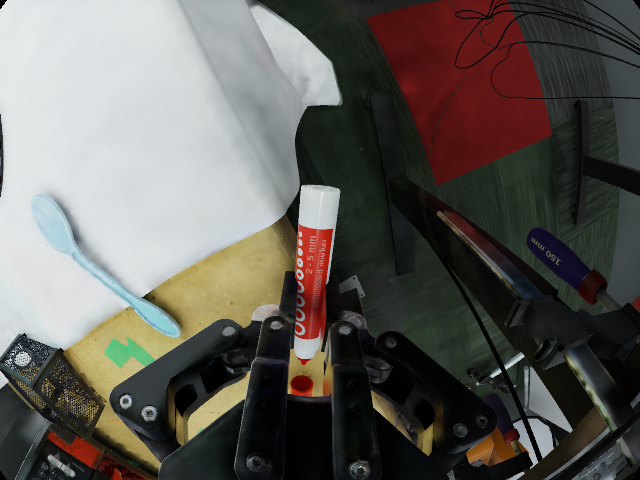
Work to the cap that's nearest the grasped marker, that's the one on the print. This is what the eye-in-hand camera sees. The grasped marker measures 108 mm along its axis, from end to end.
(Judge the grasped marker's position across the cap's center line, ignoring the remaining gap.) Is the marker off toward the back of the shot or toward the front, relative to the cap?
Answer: Toward the front
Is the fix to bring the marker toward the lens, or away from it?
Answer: Away from the lens, 4.0 mm.
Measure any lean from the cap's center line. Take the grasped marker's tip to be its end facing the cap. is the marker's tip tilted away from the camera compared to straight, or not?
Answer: no
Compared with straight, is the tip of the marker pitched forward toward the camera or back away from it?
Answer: The tip is pitched forward toward the camera.
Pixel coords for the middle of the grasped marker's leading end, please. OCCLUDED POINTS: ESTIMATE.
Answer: (303, 363)
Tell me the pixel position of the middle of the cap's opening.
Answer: (301, 383)
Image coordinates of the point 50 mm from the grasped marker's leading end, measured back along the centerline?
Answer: (310, 296)
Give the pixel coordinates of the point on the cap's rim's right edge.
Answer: (311, 384)
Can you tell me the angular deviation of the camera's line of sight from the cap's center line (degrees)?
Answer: 36°
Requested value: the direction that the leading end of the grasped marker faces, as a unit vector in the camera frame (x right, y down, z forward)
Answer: [-0.10, 0.94, 0.32]
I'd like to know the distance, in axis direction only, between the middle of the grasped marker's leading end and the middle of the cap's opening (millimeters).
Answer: 27.7 mm
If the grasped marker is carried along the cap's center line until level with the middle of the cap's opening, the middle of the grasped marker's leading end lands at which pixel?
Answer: (302, 388)
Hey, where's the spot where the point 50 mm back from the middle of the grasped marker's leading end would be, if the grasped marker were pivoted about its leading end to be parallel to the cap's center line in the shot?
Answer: (308, 301)
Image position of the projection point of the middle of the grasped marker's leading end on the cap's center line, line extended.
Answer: (303, 358)
